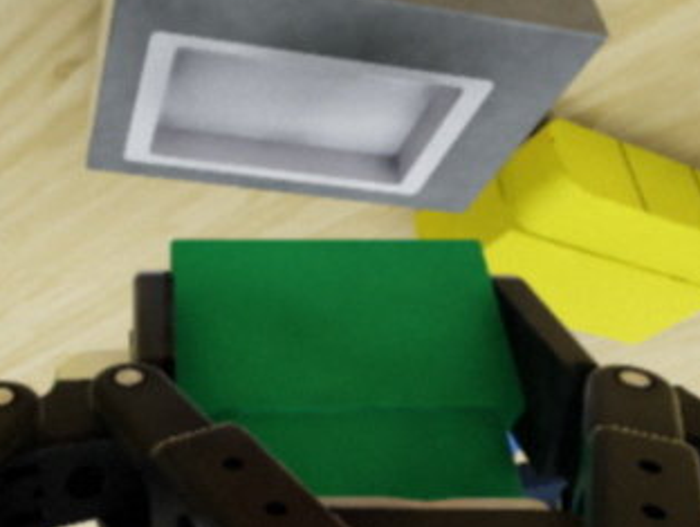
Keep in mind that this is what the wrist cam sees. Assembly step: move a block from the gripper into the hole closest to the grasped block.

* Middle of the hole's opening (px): (299, 122)
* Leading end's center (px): (315, 283)
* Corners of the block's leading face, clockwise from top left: (170, 238), (482, 238), (440, 322), (169, 323)
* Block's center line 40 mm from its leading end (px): (338, 457)
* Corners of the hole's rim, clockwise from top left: (176, 45), (466, 88), (399, 185), (147, 154)
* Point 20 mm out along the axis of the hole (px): (307, 188)
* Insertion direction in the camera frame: [-0.01, -0.84, 0.54]
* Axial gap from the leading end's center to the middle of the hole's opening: 43.7 mm
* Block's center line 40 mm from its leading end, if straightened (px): (336, 462)
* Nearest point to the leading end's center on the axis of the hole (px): (318, 275)
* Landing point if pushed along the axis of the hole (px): (297, 132)
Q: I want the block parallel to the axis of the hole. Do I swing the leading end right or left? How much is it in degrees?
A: Right, 1°
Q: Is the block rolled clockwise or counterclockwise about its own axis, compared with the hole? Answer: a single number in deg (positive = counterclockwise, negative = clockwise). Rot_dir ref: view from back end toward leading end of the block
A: 10
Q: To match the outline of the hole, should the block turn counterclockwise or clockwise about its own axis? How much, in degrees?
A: Clockwise, 10°
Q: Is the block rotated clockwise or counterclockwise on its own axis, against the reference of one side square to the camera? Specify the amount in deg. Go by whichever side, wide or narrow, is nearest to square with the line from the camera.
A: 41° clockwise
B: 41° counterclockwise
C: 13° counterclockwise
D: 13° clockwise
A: D
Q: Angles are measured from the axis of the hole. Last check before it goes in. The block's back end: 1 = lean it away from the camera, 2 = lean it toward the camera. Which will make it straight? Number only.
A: 1
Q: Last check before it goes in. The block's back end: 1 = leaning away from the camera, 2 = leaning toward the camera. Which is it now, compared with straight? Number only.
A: 2
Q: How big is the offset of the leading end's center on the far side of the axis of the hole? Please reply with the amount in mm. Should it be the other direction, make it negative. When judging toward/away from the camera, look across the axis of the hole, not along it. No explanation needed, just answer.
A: 3.1
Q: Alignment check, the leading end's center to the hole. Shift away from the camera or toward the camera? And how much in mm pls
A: Toward, 3.1 mm
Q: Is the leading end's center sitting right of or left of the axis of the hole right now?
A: Left
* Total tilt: 4°
